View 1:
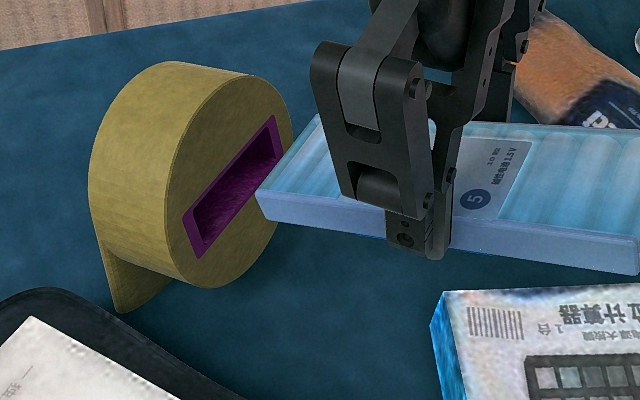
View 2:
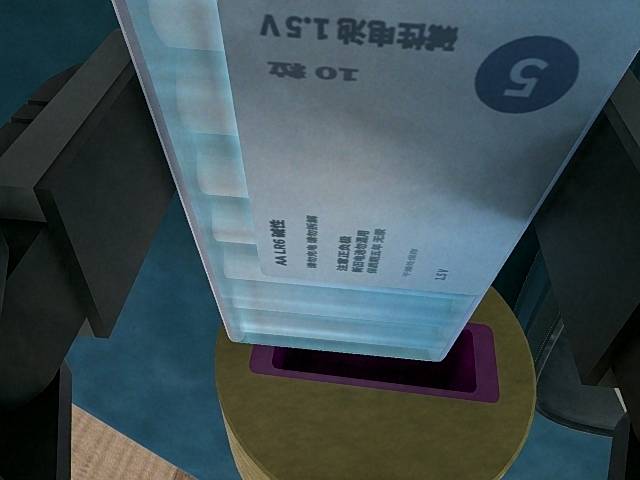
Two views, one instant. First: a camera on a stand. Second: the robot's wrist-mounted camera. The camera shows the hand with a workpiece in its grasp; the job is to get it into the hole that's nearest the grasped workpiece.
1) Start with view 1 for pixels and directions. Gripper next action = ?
Swing the workpiece's back end 7 degrees toward the bottom of the picture and 8 degrees away from the viewer, pivoting on its leading end. Move the workpiece 14 mm toward the bottom of the picture and 2 mm toward the viewer. Then slide it straight in.
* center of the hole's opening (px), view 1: (237, 184)
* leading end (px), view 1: (291, 164)
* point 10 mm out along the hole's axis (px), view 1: (256, 189)
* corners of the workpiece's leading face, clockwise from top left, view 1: (315, 111), (326, 139), (265, 220), (251, 193)
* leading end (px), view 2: (337, 325)
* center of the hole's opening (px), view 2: (374, 347)
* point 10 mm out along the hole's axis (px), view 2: (378, 330)
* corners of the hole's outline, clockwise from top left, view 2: (282, 306), (472, 329), (477, 393), (270, 367)
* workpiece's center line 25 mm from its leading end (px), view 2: (342, 281)
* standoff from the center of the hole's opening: 22 mm
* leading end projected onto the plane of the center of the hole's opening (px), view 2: (332, 366)
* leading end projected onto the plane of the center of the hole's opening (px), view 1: (247, 153)

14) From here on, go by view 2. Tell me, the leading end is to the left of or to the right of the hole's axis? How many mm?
left, 11 mm

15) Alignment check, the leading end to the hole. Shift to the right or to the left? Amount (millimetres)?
right, 11 mm
